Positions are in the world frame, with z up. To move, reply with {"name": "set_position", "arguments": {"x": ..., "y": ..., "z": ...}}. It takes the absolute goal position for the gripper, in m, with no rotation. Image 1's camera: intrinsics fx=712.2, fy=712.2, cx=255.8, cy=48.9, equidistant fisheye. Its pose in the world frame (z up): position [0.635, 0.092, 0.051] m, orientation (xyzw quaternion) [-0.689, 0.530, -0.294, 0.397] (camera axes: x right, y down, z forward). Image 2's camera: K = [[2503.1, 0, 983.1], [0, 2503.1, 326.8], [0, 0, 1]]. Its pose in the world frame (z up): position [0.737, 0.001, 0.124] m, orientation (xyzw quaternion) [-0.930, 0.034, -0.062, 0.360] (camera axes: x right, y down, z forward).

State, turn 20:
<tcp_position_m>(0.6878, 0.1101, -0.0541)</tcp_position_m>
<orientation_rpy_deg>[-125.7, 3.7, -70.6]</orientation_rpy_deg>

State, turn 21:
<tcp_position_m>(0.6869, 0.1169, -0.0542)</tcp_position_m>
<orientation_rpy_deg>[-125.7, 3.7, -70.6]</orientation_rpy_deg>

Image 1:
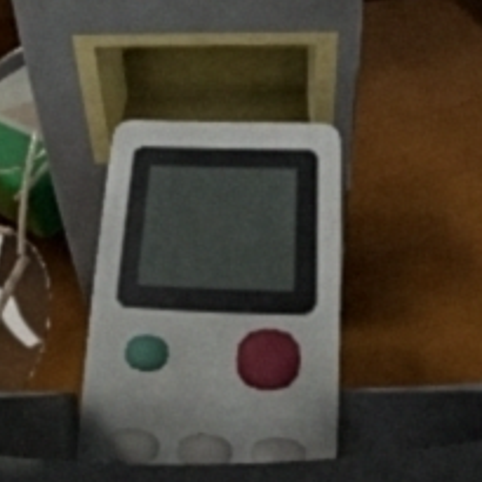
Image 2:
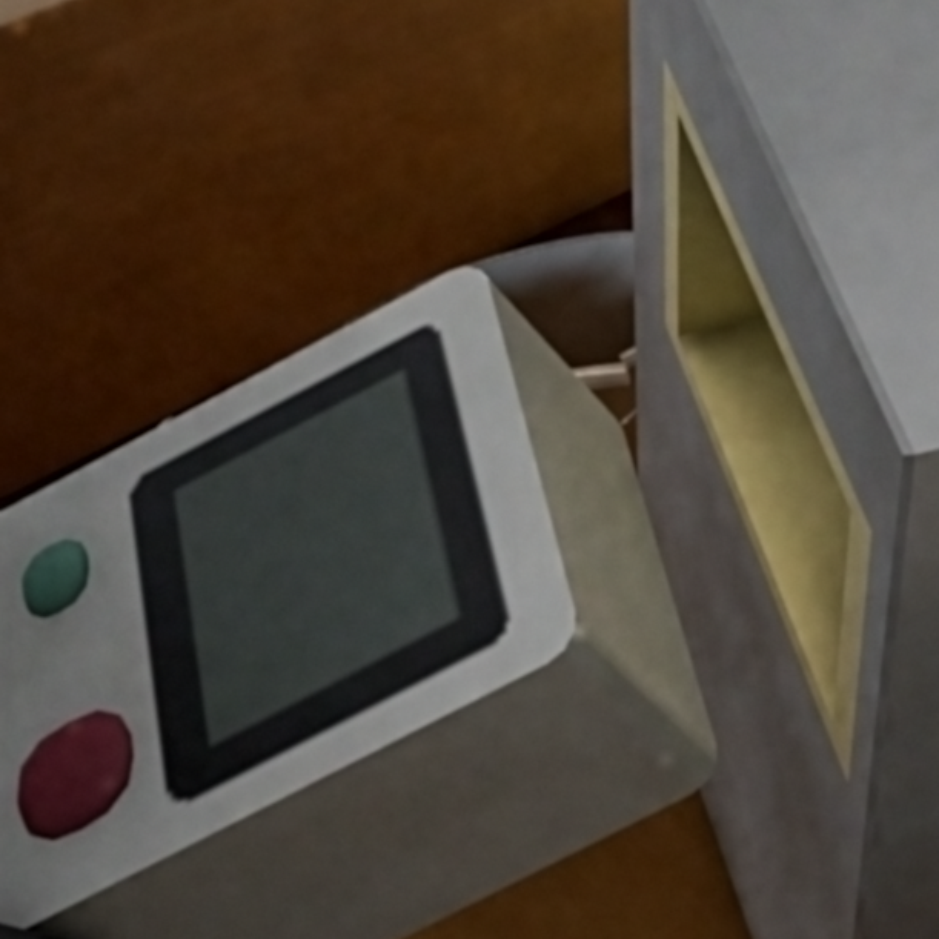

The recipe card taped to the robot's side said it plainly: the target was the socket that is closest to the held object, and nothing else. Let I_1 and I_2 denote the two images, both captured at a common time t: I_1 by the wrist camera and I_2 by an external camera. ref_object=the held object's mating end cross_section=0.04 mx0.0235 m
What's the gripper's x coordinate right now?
0.6869 m
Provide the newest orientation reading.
[-125.7, 3.7, -70.6]
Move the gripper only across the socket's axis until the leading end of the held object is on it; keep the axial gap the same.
{"name": "set_position", "arguments": {"x": 0.6855, "y": 0.1222, "z": -0.0534}}
